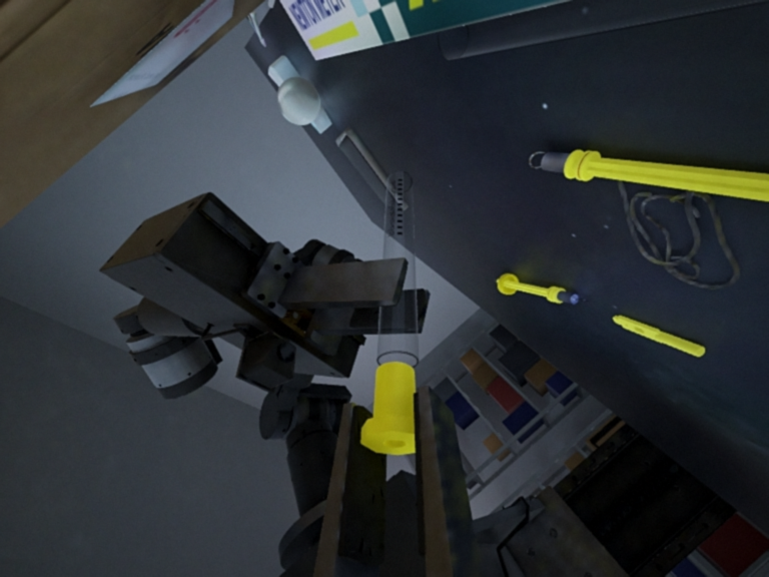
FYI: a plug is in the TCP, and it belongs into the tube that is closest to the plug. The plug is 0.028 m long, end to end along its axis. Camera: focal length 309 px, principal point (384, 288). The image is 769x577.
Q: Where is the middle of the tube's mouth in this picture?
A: (397, 362)
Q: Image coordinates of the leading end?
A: (395, 371)
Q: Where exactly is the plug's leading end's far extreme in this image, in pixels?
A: (395, 381)
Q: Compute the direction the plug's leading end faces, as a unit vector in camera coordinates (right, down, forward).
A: [0.03, -0.71, 0.70]
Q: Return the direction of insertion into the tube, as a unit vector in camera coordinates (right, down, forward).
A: [0.04, -0.78, 0.63]
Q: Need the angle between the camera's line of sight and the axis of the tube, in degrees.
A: 64.5°
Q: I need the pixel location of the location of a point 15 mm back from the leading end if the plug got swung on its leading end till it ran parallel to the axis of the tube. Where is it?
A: (394, 408)
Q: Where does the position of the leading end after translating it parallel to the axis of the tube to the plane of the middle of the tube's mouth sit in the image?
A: (395, 356)
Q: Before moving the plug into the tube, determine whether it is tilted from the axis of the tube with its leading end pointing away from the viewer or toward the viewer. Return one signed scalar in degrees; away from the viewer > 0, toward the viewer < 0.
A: +5.9
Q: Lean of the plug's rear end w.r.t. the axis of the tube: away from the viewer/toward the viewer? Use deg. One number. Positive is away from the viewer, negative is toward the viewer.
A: -5.9
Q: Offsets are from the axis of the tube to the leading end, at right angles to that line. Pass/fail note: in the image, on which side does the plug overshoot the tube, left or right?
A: Left
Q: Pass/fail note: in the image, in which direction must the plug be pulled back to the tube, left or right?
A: Right
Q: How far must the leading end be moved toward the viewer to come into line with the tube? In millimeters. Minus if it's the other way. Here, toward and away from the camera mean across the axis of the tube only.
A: -5.6
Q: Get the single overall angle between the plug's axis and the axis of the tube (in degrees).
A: 6.0°
